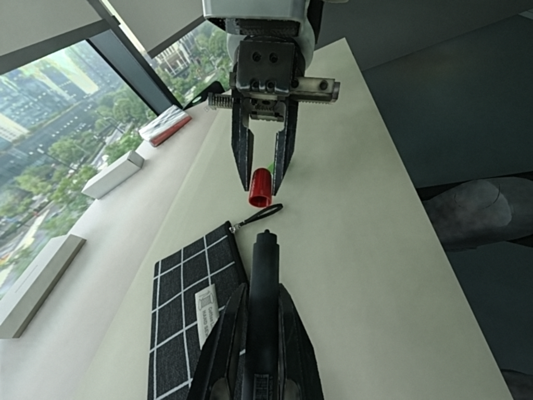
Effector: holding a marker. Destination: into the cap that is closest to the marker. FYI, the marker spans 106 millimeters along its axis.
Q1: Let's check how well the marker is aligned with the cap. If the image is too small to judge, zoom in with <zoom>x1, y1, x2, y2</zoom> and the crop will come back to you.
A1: <zoom>180, 150, 360, 330</zoom>
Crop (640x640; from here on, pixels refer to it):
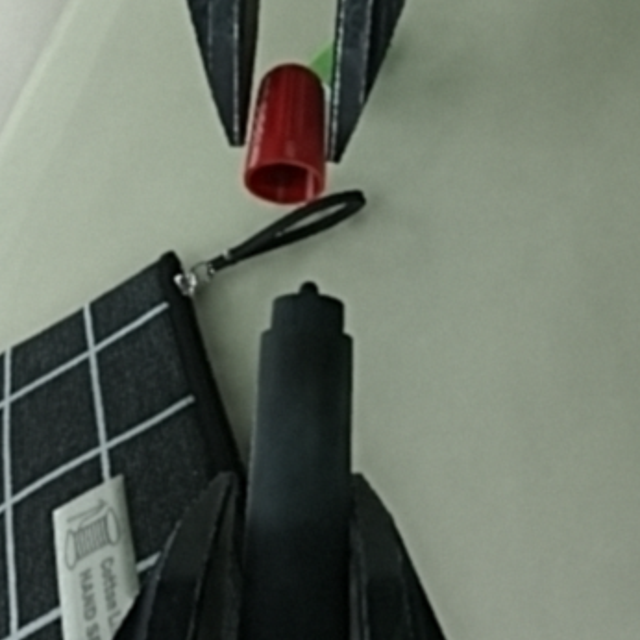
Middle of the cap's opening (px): (284, 183)
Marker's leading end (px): (309, 281)
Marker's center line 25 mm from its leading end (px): (303, 405)
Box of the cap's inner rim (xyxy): [249, 162, 319, 202]
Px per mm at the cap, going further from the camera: 2.4
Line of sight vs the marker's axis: 70°
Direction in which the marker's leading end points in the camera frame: [0.04, -0.87, 0.50]
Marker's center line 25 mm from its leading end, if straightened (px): (303, 402)
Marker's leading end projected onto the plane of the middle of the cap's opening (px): (313, 185)
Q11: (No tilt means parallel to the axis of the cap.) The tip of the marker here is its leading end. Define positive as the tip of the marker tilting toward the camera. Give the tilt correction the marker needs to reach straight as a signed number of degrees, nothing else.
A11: -5
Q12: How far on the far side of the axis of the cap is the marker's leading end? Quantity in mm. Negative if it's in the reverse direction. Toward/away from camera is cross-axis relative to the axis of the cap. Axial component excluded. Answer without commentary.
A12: 0.1
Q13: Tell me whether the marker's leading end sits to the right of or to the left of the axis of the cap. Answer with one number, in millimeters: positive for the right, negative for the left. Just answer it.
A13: 6.9
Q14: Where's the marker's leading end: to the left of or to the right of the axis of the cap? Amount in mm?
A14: 6.9 mm right
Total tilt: 5°
